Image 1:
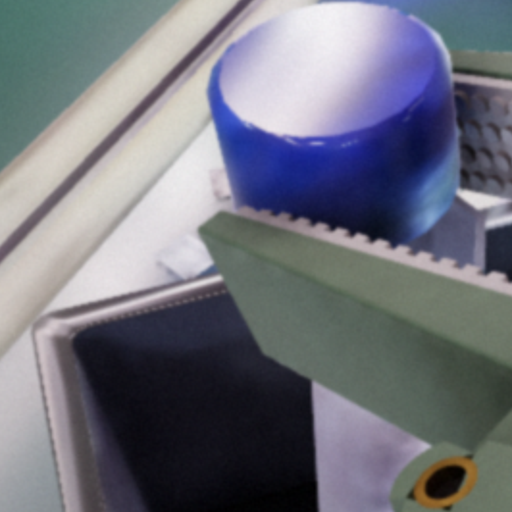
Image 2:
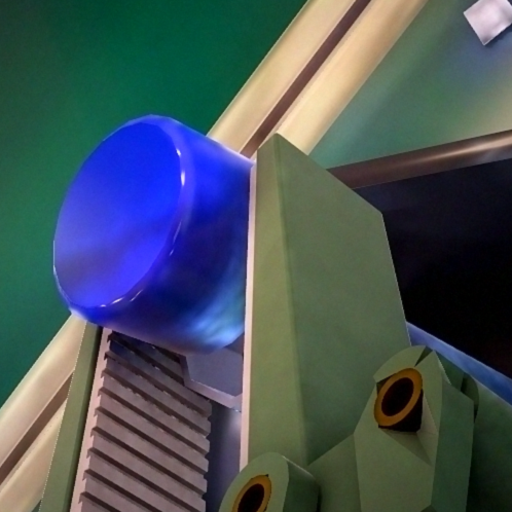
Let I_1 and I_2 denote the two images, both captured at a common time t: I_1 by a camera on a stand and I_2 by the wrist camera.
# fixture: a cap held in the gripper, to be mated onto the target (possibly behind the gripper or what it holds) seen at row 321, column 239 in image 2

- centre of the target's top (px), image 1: [394, 237]
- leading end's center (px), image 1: [347, 178]
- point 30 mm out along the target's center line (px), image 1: [394, 74]
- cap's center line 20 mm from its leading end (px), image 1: [329, 74]
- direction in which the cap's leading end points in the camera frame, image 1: [0.05, 0.77, 0.63]
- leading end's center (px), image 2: [212, 256]
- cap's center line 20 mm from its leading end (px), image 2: [121, 216]
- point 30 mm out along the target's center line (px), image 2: [114, 262]
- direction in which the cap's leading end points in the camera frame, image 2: [0.73, 0.32, 0.61]
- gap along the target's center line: 4.1 mm
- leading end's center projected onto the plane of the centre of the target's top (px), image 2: [227, 264]
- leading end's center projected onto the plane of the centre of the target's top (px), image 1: [347, 199]
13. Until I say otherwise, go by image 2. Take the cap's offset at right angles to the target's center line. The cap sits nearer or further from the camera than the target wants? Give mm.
Further, 8.2 mm.
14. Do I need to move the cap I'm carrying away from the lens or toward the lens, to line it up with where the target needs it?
I need to move it toward the lens.
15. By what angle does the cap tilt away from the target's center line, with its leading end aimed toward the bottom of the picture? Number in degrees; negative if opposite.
-3
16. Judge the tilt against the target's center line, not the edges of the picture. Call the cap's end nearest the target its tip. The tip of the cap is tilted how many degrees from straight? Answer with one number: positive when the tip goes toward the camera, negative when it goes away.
+6°
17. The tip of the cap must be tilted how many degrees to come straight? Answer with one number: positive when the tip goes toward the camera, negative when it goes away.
-6°
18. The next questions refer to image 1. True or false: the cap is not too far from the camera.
False
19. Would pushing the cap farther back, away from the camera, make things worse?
Yes
